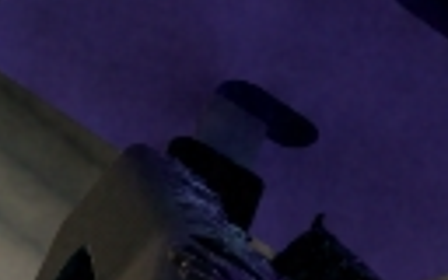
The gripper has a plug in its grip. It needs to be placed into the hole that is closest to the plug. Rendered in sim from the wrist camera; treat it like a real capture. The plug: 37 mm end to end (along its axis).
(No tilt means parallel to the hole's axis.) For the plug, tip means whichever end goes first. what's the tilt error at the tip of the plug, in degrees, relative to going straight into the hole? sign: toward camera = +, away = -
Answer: +10°

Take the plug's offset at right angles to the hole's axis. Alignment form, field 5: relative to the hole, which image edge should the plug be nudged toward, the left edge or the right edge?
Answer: Right edge
